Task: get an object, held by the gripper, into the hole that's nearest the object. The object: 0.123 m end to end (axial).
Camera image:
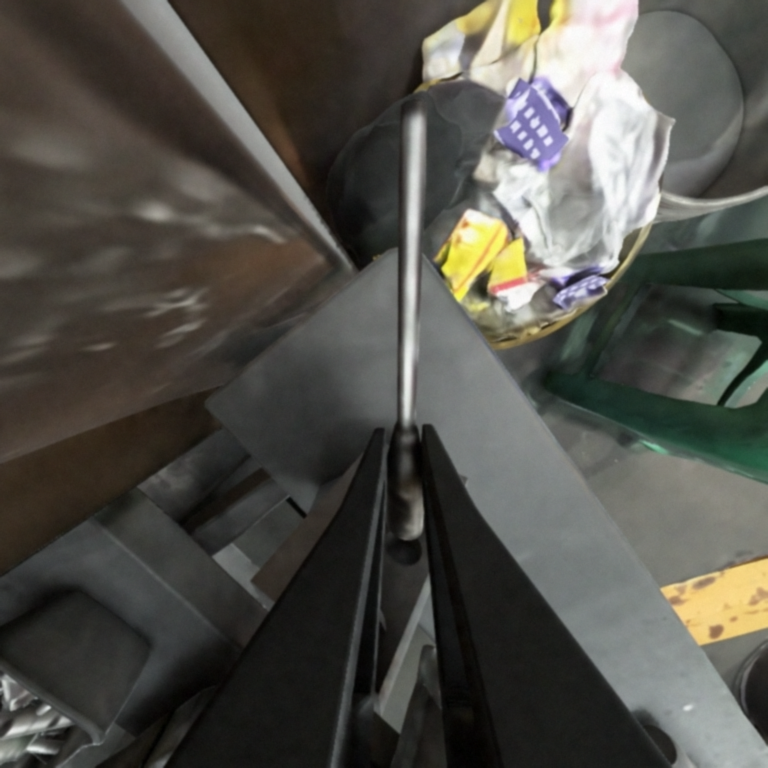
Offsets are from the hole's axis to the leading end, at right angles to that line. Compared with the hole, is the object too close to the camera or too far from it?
Too far

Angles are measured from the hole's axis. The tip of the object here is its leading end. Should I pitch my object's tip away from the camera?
Yes.
